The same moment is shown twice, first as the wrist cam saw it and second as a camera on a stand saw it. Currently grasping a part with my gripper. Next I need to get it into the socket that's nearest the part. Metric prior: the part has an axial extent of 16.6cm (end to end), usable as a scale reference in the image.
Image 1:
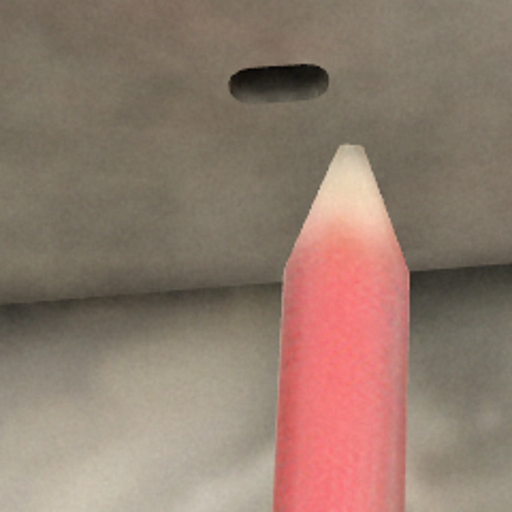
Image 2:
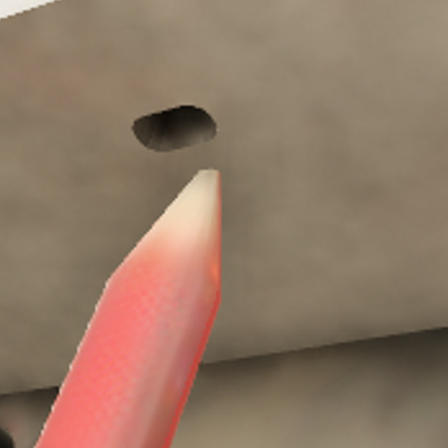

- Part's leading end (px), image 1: (351, 148)
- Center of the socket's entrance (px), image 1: (279, 84)
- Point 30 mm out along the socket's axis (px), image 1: (304, 332)
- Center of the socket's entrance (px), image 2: (174, 129)
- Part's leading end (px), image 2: (209, 173)
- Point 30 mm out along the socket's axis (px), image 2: (95, 350)
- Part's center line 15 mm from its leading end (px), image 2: (162, 292)
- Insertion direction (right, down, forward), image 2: [0.20, -0.57, 0.79]
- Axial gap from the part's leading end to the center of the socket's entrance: 8.4 mm
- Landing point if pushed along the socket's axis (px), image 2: (226, 119)
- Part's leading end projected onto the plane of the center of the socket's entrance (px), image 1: (343, 83)
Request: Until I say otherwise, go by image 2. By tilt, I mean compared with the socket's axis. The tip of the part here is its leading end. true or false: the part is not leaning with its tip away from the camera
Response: true
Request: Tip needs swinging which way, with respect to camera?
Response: Away from the camera.
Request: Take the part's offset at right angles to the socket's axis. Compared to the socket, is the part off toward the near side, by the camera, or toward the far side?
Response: Toward the near side, 4.4 mm.
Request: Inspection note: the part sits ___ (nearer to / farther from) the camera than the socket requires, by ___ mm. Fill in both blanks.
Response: Nearer to, 4.4 mm
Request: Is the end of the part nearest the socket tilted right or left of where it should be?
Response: right
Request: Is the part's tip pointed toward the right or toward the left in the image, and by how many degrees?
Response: Toward the right, 4°
